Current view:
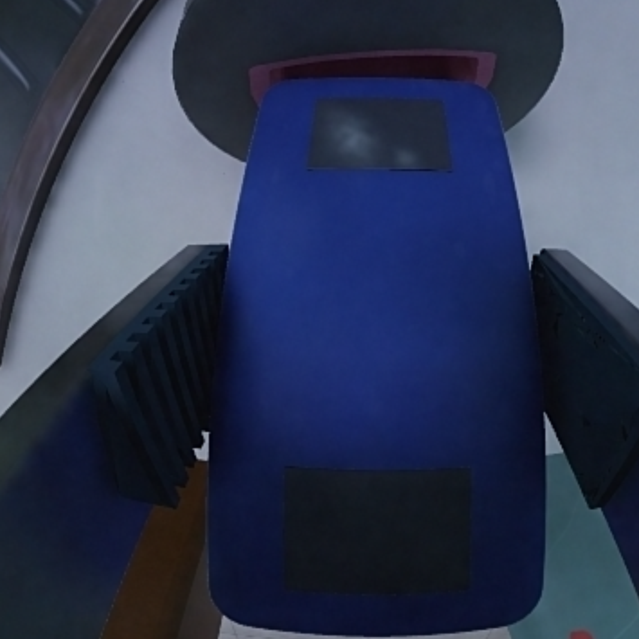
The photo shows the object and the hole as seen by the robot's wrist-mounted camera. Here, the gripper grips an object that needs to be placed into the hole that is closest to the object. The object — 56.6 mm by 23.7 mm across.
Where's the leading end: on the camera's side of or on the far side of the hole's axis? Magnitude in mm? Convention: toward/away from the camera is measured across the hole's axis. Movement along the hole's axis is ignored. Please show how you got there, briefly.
Leading end at [378, 105], hole at [374, 88]
Gap along the axis ≈ 9.9 mm
Pushed straight in, it lands at [373, 78]
Its miss has a component of 9.8 px towards the camera
Scale that way ≈ 2.36 px/mm
Offset = 9.8 / 2.36 = 4.2 mm
Answer: 4.2 mm to the camera's side
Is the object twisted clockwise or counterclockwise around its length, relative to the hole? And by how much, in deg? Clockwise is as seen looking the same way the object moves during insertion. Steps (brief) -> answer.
Across its leading end, its midline runs from [281, 107] to [475, 109]
Matched to the hole, that would run from [281, 106] to [474, 111]
So it's rolled about 1° counterclockwise
Answer: 1 degree counterclockwise
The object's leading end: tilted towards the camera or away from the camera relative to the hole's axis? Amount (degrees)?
8 degrees away
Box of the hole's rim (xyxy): [268, 55, 478, 122]
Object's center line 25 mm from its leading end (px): [378, 182]
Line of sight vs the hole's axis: 49 degrees
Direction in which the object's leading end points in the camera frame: [0.01, -0.93, 0.36]
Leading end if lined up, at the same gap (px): [379, 114]
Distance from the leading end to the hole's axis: 4.2 mm
